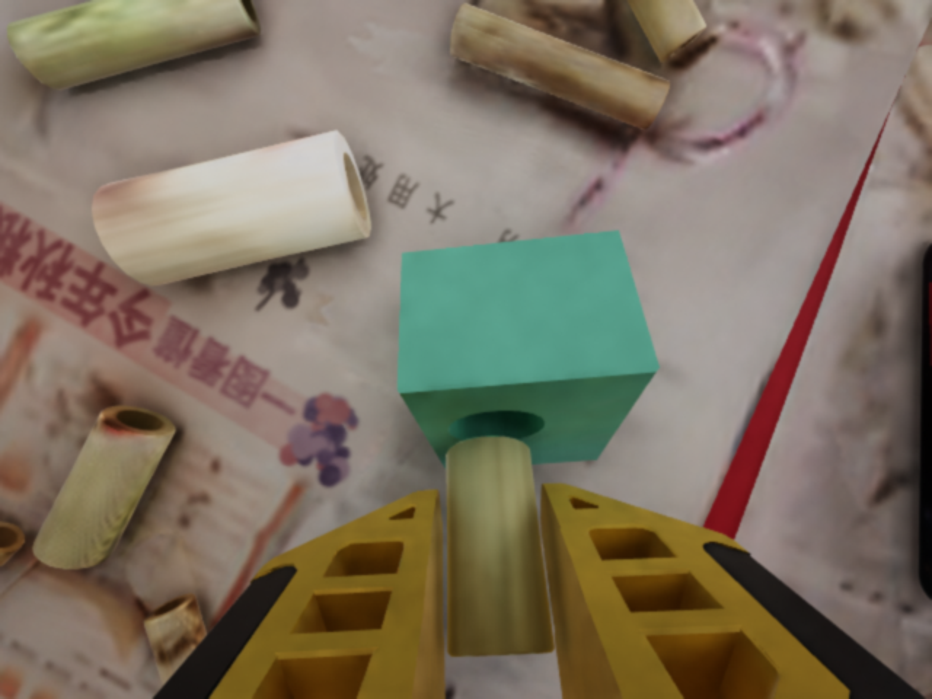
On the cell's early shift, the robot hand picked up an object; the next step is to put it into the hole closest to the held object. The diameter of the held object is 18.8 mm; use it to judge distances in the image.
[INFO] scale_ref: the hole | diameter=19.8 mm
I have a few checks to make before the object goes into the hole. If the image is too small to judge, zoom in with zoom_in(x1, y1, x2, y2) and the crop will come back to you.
zoom_in(220, 270, 590, 640)
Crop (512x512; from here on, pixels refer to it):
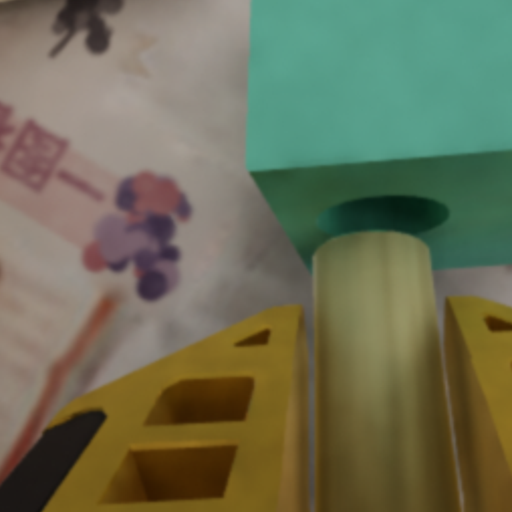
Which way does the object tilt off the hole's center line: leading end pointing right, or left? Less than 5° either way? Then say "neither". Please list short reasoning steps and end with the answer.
Leading end at [371, 252]
30 mm back along its center line: [384, 465]
If it were straight, that would be at [386, 465]
The difference has a component of 1.2 px left
At about 7.29 px/mm, that's 1.2 / 7.29 = 0.2 mm
Its rear end leans asin(0.2 / 30) = 0° that way
So: neither
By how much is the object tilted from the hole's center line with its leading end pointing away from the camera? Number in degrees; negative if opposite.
6
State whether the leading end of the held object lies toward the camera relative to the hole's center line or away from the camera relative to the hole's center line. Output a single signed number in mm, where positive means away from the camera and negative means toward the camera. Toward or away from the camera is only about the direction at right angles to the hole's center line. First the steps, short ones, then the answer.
Leading end at [371, 252], hole at [382, 219]
Gap along the axis ≈ 1.8 mm
Pushed straight in, it lands at [370, 241]
Its miss has a component of 21.2 px away from the camera
Scale that way ≈ 1.92 px/mm
Offset = 21.2 / 1.92 = 11.0 mm
So: 11.0
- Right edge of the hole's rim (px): [450, 214]
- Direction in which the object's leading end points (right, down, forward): [-0.03, -0.82, 0.57]
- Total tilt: 6°
